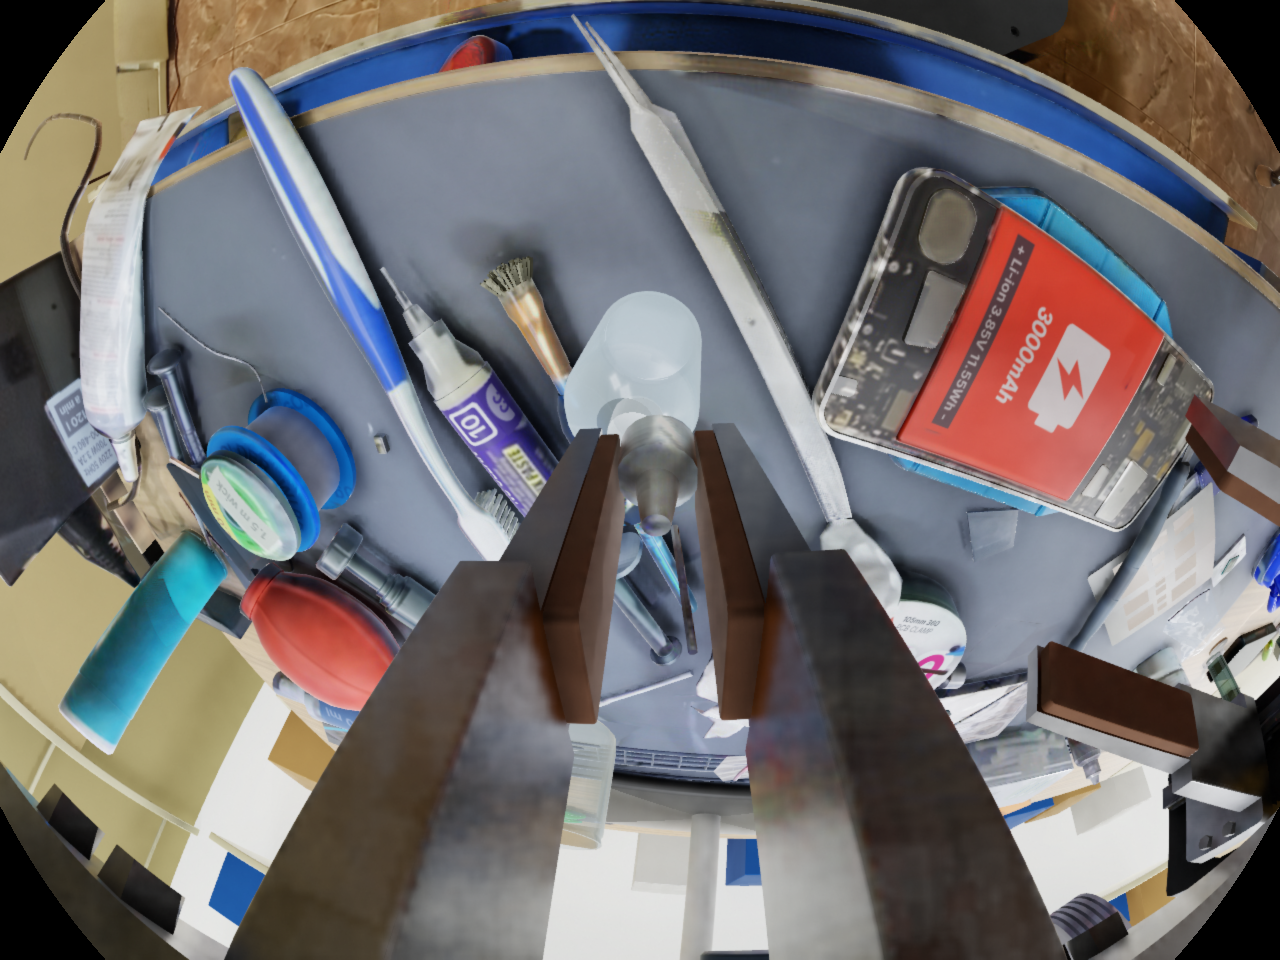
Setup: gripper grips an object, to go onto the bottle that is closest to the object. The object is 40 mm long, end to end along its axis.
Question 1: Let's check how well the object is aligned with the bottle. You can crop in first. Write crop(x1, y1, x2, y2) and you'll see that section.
crop(530, 370, 800, 640)
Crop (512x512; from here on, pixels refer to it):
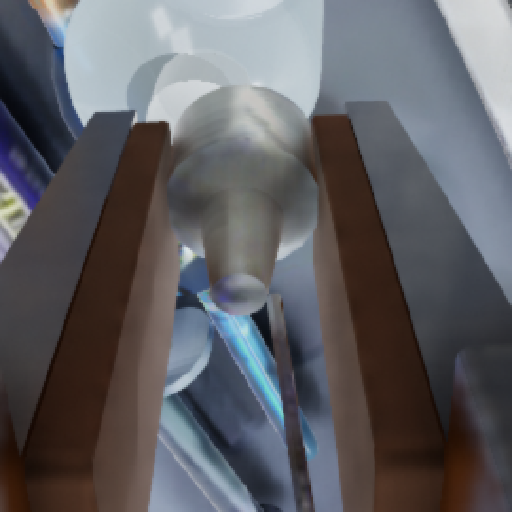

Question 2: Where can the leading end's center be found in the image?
(243, 147)

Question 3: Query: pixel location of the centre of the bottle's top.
(197, 125)

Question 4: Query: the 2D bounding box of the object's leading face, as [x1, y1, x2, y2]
[172, 84, 314, 205]

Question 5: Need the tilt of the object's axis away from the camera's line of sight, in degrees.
32.8

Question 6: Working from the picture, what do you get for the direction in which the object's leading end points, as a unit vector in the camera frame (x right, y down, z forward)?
[0.05, -0.59, 0.80]

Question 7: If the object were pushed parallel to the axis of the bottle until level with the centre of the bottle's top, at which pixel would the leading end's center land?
(246, 128)

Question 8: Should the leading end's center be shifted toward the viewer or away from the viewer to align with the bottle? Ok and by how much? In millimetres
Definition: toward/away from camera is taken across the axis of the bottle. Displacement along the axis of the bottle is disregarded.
0.7 mm away

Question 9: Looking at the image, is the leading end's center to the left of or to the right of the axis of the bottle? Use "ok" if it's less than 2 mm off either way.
Right

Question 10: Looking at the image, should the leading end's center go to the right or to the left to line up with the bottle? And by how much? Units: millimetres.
4.5 mm left

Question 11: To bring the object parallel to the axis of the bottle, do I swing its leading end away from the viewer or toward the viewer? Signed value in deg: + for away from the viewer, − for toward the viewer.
-1.0

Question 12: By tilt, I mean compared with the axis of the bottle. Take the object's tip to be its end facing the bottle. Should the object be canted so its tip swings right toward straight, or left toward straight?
Right

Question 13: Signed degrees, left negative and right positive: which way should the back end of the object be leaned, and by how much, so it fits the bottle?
-3.4°
